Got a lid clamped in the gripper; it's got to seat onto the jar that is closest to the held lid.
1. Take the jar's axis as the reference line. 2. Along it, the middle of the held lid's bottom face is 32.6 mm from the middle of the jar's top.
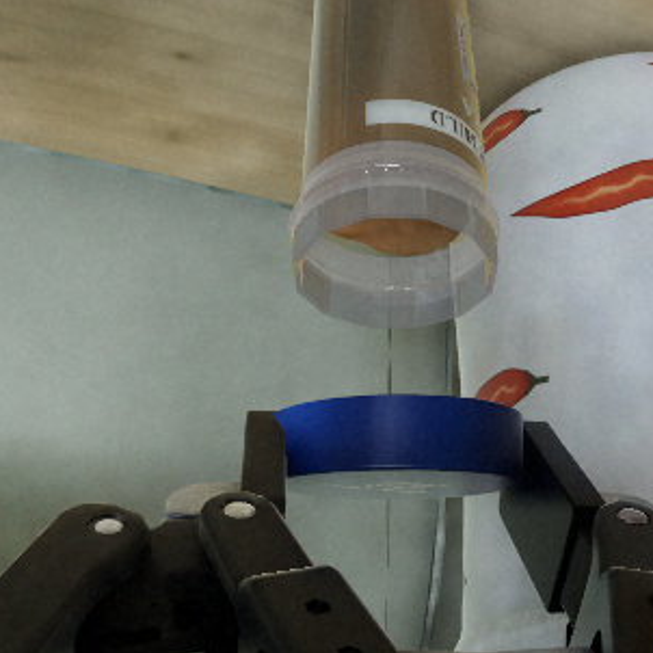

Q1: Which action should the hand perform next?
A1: Tilt the lid's tail end 13° closer to the camera, pivoting on its leading end. Move the lid 3 mm closer to the camera. Then guide it straight on.
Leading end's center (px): (396, 421)
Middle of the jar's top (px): (394, 276)
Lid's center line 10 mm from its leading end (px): (396, 472)
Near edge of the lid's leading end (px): (396, 393)
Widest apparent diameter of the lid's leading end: 254 px
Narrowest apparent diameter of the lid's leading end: 50 px
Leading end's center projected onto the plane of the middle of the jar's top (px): (395, 283)
